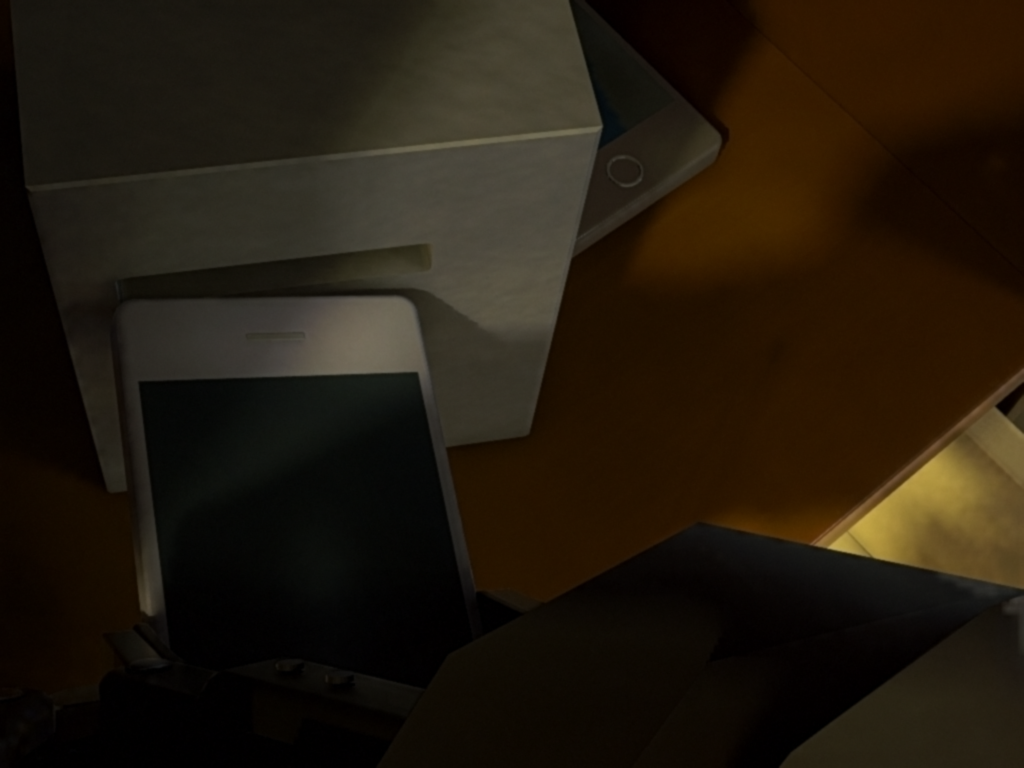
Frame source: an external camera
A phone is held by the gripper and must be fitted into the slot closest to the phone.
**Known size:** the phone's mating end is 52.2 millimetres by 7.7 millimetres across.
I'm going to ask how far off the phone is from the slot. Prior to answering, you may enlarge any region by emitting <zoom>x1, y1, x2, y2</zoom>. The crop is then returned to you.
<zoom>20, 168, 620, 768</zoom>
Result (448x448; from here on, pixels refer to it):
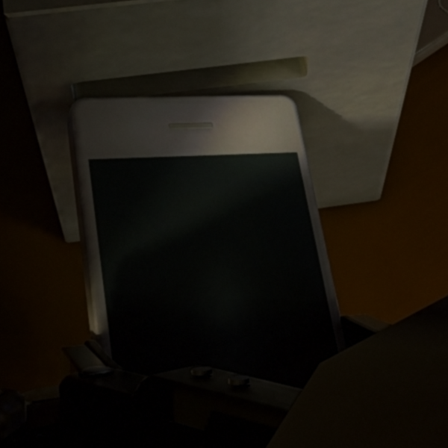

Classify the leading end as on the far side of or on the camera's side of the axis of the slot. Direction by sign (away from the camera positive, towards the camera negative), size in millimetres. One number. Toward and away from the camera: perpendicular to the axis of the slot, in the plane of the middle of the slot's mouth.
3.6

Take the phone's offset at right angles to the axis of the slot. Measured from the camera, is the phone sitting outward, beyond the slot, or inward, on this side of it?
Outward

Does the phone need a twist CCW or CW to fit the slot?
It needs a 13° twist CCW.

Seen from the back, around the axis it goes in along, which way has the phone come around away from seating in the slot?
Clockwise

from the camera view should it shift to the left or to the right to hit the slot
to the right
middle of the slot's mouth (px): [192, 79]
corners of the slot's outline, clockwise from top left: [70, 83], [309, 55], [306, 76], [74, 104]
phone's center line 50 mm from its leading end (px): [216, 303]
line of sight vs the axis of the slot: 58°
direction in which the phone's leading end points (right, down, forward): [-0.21, -0.87, 0.45]
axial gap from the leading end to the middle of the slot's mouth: 3.5 mm
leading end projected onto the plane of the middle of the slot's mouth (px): [181, 89]
